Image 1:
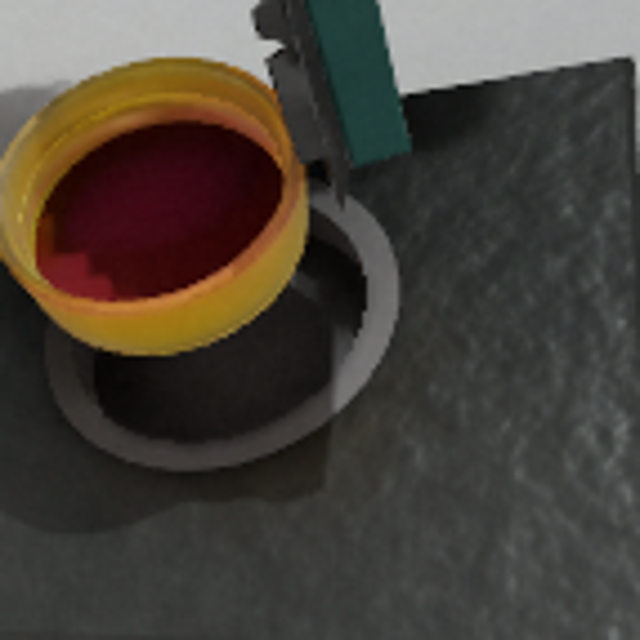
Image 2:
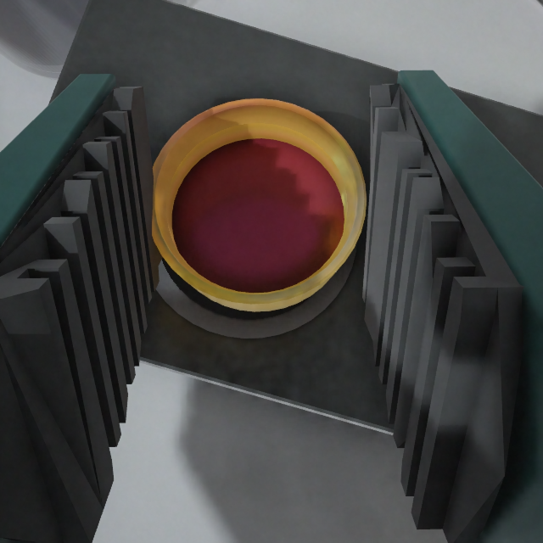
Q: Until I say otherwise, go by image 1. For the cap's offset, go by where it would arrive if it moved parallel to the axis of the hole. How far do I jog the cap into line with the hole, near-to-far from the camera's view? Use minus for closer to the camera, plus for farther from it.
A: -2.2 mm

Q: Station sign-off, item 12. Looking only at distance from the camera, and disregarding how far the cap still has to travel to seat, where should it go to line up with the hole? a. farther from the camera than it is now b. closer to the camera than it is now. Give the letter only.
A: b

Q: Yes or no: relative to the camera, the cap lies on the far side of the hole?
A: Yes

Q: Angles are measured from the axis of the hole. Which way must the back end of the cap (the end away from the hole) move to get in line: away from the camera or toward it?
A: Away from the camera

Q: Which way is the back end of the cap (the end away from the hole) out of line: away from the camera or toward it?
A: Toward it

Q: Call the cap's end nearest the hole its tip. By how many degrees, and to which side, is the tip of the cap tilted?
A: 5° to the left

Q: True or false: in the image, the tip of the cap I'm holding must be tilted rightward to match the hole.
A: True

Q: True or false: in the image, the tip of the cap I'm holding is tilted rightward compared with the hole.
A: False
